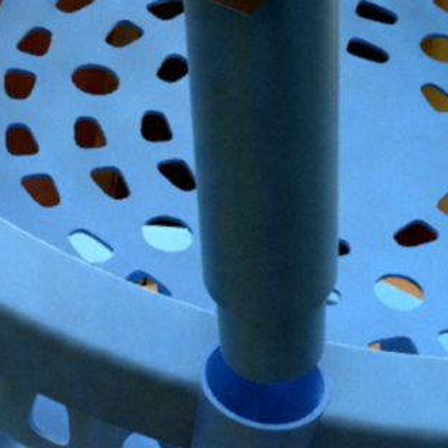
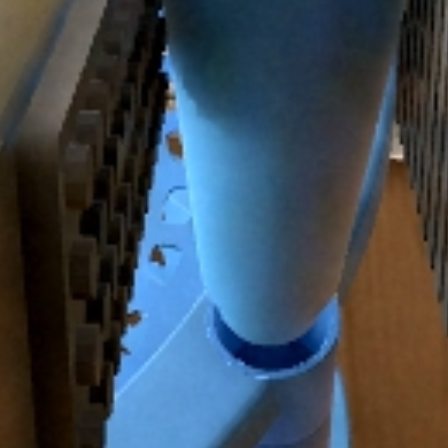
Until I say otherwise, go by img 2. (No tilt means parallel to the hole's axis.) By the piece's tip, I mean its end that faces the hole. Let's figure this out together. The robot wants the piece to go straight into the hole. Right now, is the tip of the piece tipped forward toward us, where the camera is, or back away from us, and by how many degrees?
Back away from us, 13.1 degrees.
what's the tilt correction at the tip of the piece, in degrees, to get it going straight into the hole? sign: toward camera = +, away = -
+13.1°
